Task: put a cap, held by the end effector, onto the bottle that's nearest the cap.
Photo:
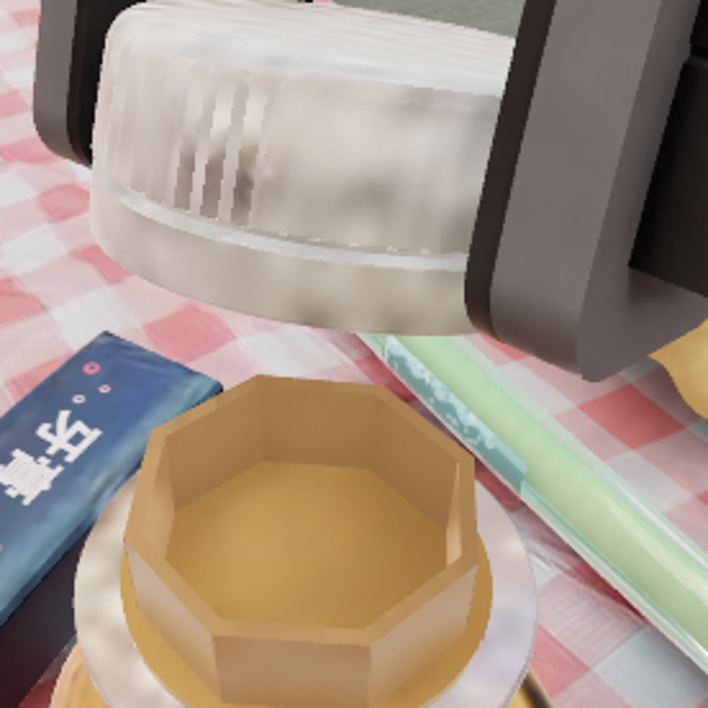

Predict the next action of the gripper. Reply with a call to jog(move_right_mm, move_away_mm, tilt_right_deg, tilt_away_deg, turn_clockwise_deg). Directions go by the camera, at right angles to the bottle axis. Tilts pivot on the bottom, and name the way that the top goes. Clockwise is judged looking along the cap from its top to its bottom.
jog(-2.4, -2.6, -3, -15, 0)
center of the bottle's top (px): [304, 494]
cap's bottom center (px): [350, 230]
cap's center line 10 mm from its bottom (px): [374, 85]
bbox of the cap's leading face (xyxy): [88, 161, 605, 338]
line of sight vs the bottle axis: 43 deg
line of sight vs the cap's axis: 73 deg
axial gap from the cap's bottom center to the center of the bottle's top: 23.2 mm
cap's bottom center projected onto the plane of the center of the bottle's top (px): [333, 471]
